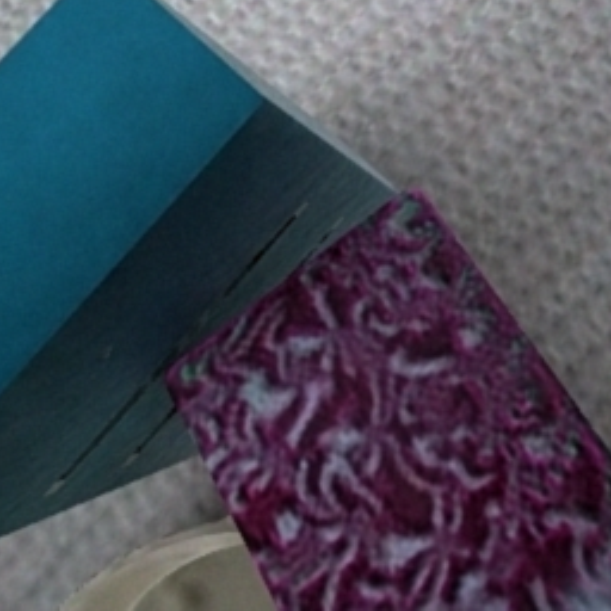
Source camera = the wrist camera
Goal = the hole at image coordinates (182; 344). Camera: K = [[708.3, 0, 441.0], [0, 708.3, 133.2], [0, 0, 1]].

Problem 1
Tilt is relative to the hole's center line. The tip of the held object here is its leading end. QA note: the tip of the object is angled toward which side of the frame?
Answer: Right
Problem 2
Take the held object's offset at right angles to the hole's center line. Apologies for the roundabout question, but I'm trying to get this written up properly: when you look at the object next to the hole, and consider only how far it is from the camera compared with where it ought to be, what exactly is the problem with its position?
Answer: It's too close to the camera
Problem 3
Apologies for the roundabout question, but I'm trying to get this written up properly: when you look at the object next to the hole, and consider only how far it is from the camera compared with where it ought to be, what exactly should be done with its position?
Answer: Move it farther from the camera
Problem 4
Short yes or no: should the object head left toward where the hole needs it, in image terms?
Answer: Yes
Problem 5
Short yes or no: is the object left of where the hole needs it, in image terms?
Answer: No
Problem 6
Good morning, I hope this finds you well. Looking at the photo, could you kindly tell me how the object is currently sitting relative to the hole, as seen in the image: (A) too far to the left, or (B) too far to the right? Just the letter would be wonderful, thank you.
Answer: B
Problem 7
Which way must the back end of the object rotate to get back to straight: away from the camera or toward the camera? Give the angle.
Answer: Away from the camera, 2°
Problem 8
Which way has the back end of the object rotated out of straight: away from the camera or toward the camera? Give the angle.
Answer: Toward the camera, 2°
